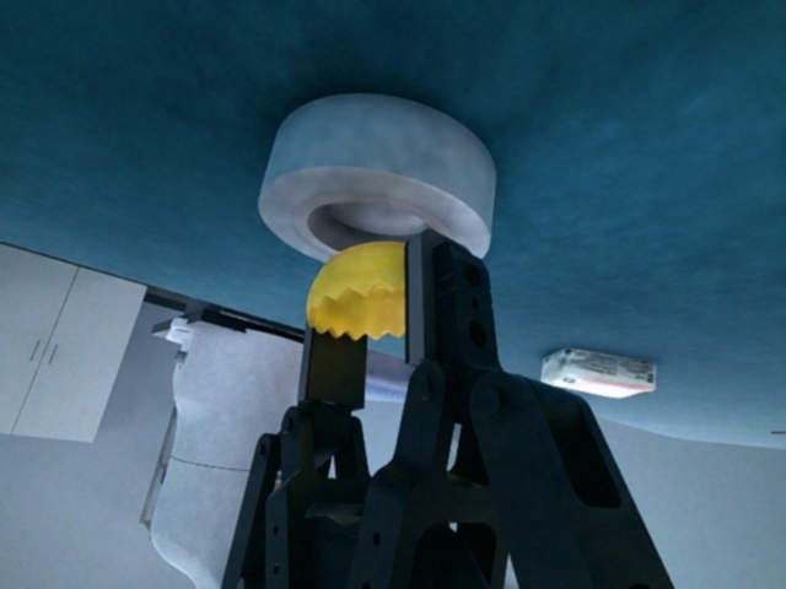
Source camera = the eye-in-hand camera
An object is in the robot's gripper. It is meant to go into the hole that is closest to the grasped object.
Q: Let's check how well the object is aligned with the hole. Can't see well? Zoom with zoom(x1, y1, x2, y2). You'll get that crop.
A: zoom(250, 90, 510, 350)
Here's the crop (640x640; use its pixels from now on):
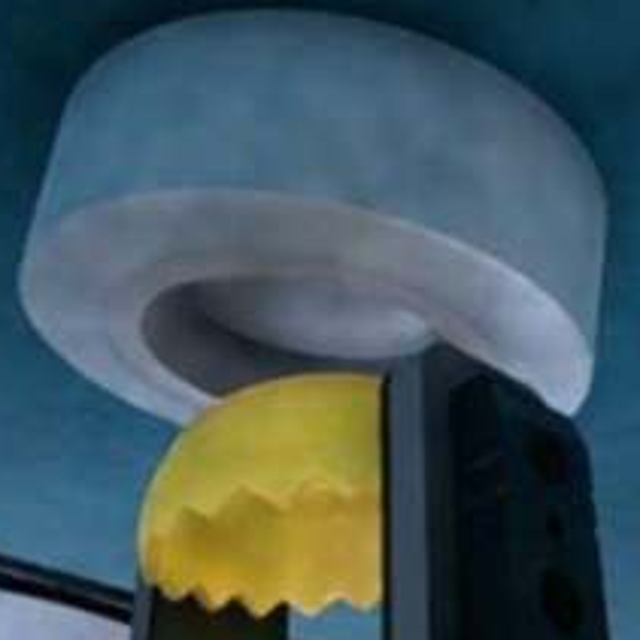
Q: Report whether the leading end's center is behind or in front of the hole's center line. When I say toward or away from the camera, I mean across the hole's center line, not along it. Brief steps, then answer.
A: Leading end at (316, 420), hole at (303, 361)
Gap along the axis ≈ 11.0 mm
Pushed straight in, it lands at (329, 347)
Its miss has a component of 18.6 px toward the viewer
Scale that way ≈ 3.09 px/mm
Offset = 18.6 / 3.09 = 6.0 mm
Answer: In front
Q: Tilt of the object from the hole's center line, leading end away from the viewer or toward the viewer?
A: Away
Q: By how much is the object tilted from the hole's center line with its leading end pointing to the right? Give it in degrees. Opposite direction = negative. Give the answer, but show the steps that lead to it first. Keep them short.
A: Leading end at (316, 420)
20 mm back along its center line: (329, 561)
If it were straight, that would be at (291, 563)
The difference has a component of 37.1 px to the right
At about 7.86 px/mm, that's 37.1 / 7.86 = 4.7 mm
Its rear end leans asin(4.7 / 20) = 14° that way, so its leading end points to the left
Answer: -14
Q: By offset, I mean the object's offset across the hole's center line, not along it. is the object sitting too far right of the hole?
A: yes
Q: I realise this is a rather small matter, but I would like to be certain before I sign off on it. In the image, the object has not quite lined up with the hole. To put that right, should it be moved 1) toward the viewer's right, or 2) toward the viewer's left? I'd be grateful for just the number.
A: 2
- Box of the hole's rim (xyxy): [140, 275, 467, 427]
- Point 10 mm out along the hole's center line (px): (291, 426)
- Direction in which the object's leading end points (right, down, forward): [-0.09, -0.92, 0.37]
